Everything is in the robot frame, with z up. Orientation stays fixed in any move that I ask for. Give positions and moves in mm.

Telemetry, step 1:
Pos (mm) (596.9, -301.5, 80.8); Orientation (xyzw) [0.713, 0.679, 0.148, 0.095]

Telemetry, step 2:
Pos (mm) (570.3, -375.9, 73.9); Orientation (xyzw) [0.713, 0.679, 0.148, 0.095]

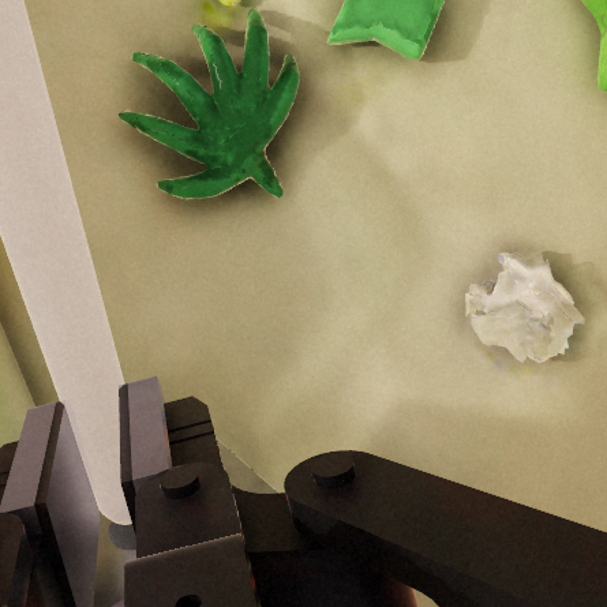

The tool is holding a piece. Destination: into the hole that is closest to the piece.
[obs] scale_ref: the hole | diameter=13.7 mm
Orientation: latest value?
[0.713, 0.679, 0.148, 0.095]
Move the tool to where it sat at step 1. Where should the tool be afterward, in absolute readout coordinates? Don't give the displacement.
(596.9, -301.5, 80.8)
